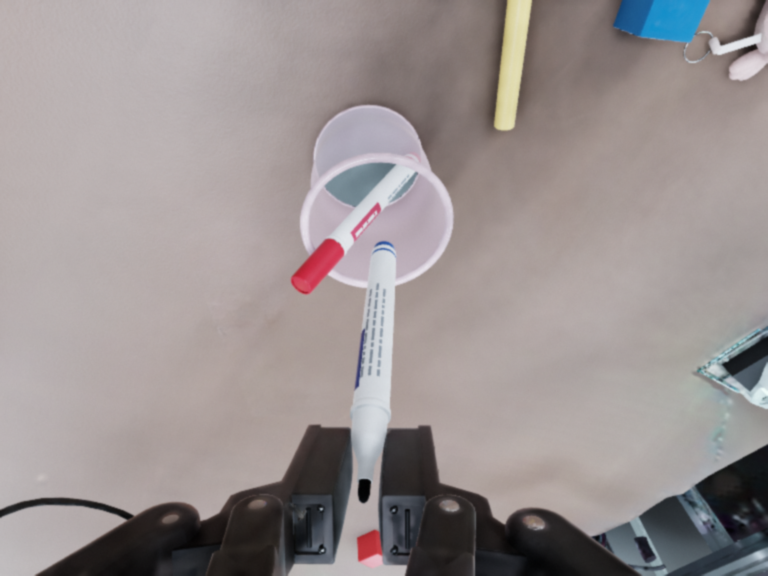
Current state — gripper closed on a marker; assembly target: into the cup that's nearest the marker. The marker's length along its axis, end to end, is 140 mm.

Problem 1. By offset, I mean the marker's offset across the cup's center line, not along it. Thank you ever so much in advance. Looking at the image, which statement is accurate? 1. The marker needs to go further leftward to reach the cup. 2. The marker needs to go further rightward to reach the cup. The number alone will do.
1
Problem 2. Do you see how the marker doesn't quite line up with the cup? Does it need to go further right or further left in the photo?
It needs to go further left.
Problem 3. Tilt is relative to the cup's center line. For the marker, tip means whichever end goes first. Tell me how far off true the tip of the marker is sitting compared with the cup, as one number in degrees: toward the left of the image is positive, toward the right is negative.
-8°
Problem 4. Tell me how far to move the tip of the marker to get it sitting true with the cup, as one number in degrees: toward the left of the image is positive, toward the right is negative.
8°
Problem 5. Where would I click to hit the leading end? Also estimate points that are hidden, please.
(384, 249)
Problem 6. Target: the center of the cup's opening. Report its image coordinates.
(378, 229)
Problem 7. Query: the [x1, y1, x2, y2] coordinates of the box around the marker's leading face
[373, 240, 394, 258]
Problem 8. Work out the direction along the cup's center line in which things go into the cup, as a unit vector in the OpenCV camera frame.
[-0.10, -0.61, 0.78]
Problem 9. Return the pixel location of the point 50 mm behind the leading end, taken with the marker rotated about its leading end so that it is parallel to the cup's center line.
(394, 309)
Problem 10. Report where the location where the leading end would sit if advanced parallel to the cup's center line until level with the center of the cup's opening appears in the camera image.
(380, 228)
